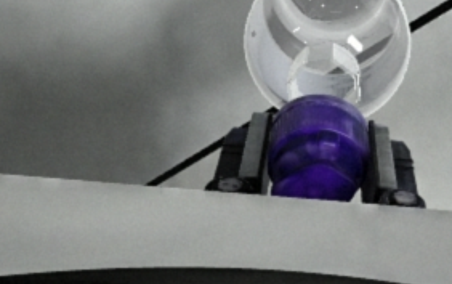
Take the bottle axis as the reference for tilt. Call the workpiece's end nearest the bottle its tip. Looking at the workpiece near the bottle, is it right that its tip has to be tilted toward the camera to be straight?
No
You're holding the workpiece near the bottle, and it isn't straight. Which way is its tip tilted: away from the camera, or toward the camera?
toward
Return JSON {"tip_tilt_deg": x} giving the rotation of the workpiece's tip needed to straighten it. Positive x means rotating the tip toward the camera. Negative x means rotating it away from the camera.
{"tip_tilt_deg": -11.6}
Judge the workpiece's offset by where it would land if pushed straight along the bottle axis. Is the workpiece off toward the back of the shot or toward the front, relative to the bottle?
Toward the back
